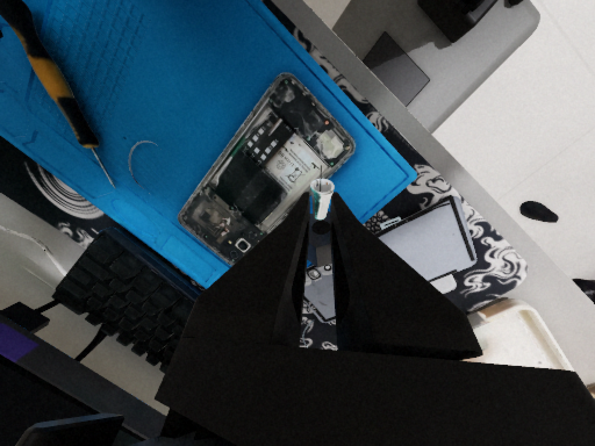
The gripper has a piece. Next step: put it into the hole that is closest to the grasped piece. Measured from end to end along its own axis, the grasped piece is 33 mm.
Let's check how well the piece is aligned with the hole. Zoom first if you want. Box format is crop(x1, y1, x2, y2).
crop(250, 140, 390, 280)
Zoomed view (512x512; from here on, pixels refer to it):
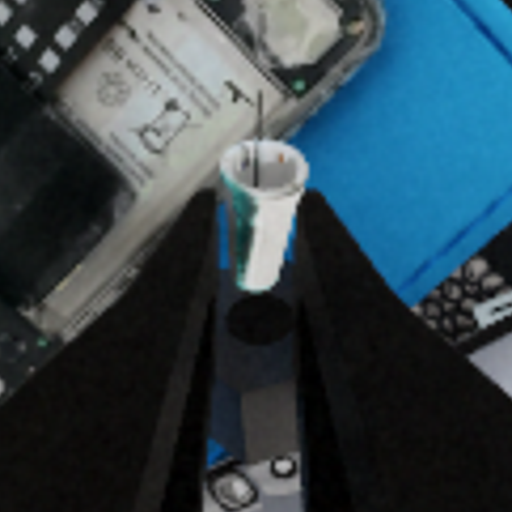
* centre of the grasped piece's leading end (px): (254, 276)
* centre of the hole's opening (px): (259, 318)
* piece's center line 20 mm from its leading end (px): (262, 176)
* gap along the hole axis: 17.7 mm
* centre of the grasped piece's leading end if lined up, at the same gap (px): (256, 249)
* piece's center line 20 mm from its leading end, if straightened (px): (248, 175)
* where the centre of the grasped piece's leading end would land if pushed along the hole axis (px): (258, 345)
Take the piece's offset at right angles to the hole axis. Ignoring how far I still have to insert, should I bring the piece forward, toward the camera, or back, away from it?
I should bring it back.
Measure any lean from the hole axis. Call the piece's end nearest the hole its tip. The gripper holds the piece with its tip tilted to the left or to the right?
The tip is tilted to the left.
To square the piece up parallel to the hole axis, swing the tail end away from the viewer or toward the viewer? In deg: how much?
1° away
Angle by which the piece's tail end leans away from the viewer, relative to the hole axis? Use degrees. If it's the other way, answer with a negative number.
-1
